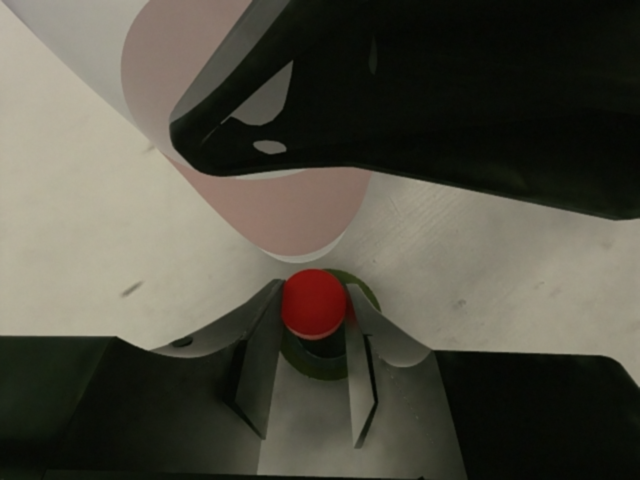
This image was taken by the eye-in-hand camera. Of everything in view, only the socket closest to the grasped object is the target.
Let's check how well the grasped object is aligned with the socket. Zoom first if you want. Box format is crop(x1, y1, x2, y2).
crop(200, 200, 400, 400)
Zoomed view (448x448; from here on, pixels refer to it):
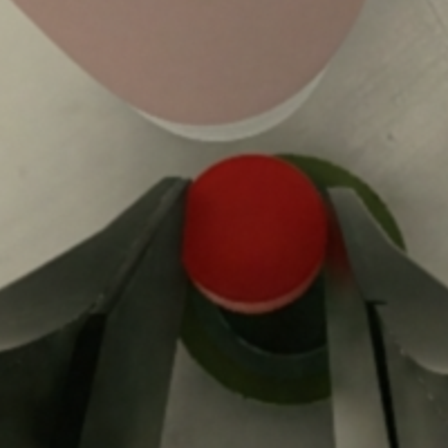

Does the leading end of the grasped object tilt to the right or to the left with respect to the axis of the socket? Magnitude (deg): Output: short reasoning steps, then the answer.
Leading end at [253, 237]
10 mm back along its center line: [251, 225]
If it were straight, that would be at [250, 234]
The difference has a component of 0.4 px to the right
At about 4.92 px/mm, that's 0.4 / 4.92 = 0.1 mm
Its back end leans asin(0.1 / 10) = 1° that way, so its leading end points to the left
Answer: left, 1°

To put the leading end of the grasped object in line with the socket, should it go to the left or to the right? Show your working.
Leading end at [253, 237], socket at [287, 274]
Gap along the axis ≈ 4.2 mm
Pushed straight in, it lands at [254, 238]
Its miss has a component of 32.8 px to the left
Scale that way ≈ 4.53 px/mm
Offset = 32.8 / 4.53 = 7.2 mm
Answer: right

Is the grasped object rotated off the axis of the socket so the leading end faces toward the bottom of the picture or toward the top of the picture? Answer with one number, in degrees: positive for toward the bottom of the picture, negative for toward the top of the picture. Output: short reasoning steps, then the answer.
Leading end at [253, 237]
10 mm back along its center line: [251, 225]
If it were straight, that would be at [250, 234]
The difference has a component of 9.2 px toward the top of the picture
At about 5.02 px/mm, that's 9.2 / 5.02 = 1.8 mm
Its back end leans asin(1.8 / 10) = 10° that way, so its leading end points toward the bottom of the picture
Answer: 10

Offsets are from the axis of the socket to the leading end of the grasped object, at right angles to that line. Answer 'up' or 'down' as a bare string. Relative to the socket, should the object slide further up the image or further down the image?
down

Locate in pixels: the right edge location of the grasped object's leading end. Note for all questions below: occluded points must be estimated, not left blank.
[325, 237]

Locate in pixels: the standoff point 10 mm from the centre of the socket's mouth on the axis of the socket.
[286, 274]

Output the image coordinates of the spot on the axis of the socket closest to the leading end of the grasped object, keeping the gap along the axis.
[287, 274]
